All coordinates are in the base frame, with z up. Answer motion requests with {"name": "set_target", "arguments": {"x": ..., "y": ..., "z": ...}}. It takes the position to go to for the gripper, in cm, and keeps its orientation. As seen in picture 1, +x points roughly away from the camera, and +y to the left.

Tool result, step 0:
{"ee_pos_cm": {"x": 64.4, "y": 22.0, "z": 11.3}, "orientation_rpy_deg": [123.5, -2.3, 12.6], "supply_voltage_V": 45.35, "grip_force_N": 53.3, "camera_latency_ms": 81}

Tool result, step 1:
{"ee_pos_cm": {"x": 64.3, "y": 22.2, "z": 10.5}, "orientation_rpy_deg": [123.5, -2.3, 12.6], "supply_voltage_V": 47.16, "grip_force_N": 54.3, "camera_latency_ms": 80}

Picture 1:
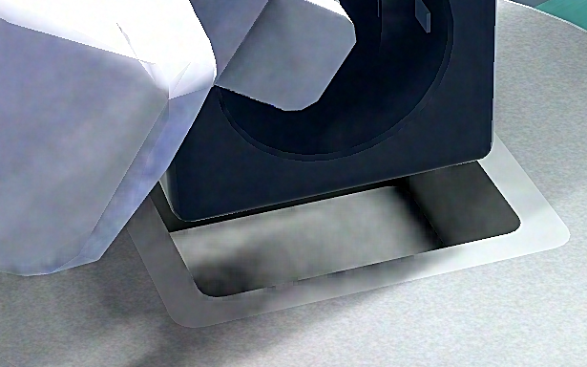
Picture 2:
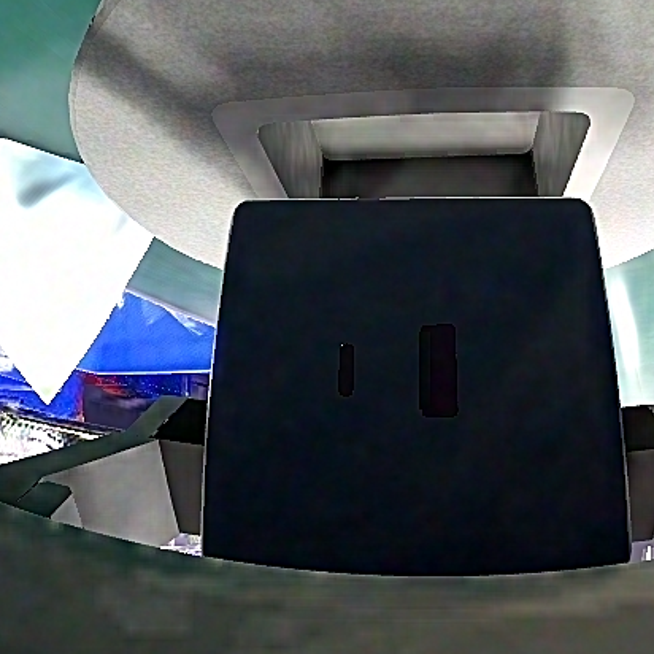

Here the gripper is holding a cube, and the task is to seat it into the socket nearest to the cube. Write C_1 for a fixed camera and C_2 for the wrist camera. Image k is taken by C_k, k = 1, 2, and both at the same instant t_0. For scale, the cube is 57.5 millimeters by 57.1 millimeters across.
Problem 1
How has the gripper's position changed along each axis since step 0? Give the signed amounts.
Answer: {"x": -0.1, "y": 0.2, "z": -0.8}

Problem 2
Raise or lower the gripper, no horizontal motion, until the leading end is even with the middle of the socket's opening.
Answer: {"name": "set_target", "arguments": {"x": 64.3, "y": 22.2, "z": 8.9}}

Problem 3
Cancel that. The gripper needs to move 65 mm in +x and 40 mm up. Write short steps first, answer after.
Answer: Now at {"x": 64.3, "y": 22.2, "z": 10.5}
Move by {"x": 6.5, "y": 0.0, "z": 4.0}
x: 64.3 + 6.5 = 70.8
y: 22.2 + 0.0 = 22.2
z: 10.5 + 4.0 = 14.5
Final answer: {"name": "set_target", "arguments": {"x": 70.8, "y": 22.2, "z": 14.5}}
